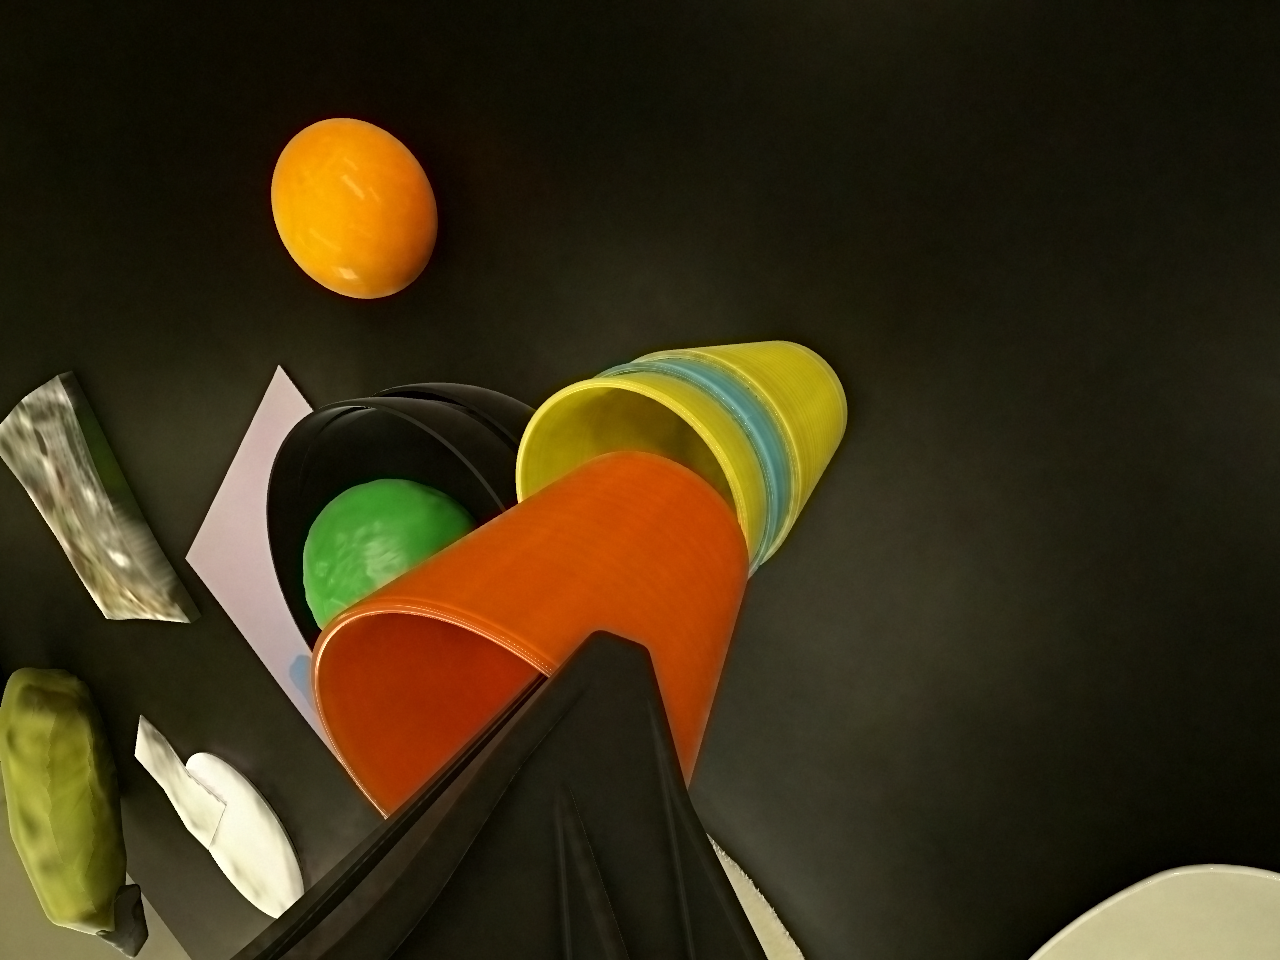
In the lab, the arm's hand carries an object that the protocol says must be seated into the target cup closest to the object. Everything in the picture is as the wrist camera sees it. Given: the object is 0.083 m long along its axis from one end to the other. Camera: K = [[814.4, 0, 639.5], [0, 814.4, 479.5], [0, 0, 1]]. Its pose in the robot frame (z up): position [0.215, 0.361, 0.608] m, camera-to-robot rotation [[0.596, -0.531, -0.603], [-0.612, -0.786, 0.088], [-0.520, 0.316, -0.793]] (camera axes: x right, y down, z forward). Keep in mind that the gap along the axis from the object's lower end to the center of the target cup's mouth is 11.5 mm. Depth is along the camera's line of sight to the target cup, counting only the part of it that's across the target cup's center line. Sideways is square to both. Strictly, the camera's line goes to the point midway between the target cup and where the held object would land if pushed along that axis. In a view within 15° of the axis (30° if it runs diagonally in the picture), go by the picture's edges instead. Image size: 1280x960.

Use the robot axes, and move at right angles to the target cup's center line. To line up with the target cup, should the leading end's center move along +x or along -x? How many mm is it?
11.8 mm -x

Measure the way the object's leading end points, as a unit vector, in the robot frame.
[0.03, 0.18, -0.98]

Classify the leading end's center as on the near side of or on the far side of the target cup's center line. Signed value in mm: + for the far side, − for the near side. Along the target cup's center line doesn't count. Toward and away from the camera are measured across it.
-12.7

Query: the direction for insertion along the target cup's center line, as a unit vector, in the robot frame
[0.00, 0.00, -1.00]

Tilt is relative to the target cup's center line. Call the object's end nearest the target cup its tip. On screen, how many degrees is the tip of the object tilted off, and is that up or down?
11°, up

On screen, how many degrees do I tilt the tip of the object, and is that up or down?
11°, down
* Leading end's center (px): (652, 540)
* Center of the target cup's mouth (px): (621, 512)
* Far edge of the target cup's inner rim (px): (548, 564)
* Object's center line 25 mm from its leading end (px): (610, 595)
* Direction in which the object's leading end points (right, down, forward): [0.42, -0.47, 0.78]
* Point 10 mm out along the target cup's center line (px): (602, 524)
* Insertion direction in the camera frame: [0.52, -0.32, 0.79]
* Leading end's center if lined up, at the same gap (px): (599, 526)
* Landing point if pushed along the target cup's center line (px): (673, 524)
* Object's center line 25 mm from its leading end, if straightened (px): (599, 579)
